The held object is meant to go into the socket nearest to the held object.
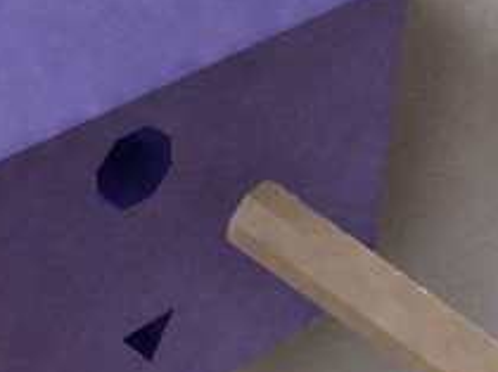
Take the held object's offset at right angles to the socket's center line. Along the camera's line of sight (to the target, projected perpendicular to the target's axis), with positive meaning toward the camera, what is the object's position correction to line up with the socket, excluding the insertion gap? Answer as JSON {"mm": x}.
{"mm": -2.6}

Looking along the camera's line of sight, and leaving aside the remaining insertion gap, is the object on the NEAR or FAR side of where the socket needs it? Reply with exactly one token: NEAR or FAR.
NEAR

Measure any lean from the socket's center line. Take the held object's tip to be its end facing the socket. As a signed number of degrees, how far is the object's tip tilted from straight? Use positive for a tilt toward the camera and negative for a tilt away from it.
+11°

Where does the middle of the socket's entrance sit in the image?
(135, 168)

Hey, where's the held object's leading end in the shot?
(252, 211)

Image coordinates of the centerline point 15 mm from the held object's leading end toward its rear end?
(390, 310)

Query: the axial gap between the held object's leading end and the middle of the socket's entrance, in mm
13.8 mm

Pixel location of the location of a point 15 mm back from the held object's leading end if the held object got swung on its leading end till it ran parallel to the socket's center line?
(380, 306)

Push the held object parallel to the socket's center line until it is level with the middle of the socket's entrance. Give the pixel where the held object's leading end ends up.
(142, 129)
